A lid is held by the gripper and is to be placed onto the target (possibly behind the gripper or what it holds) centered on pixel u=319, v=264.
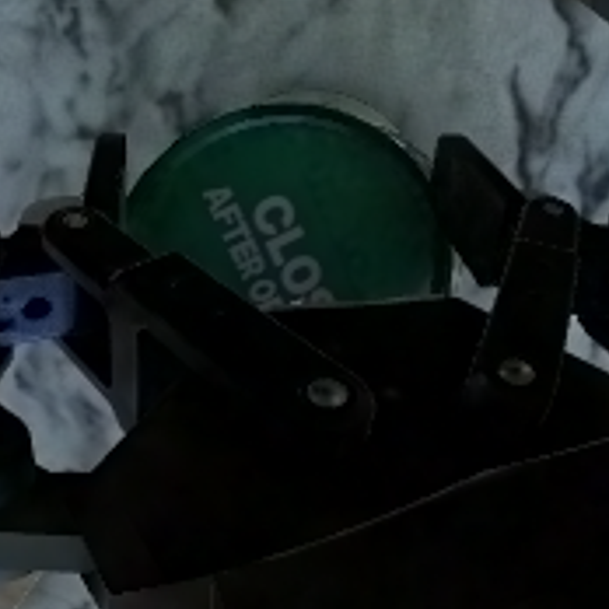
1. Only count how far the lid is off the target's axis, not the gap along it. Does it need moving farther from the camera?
Yes.
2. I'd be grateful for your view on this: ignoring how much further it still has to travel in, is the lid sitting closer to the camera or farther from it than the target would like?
closer
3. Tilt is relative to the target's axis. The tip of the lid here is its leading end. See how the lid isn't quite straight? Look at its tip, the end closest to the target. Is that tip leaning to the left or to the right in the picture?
Left
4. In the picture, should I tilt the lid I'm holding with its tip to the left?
No
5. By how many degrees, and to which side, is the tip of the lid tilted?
12° to the left
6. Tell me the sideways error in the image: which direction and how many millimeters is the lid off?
Left, 10 mm
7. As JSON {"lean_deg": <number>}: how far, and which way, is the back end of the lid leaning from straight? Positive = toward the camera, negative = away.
{"lean_deg": 9}
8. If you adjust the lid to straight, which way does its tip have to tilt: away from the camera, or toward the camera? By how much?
Toward the camera, 9 degrees
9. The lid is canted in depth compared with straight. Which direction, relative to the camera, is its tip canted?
Away from the camera
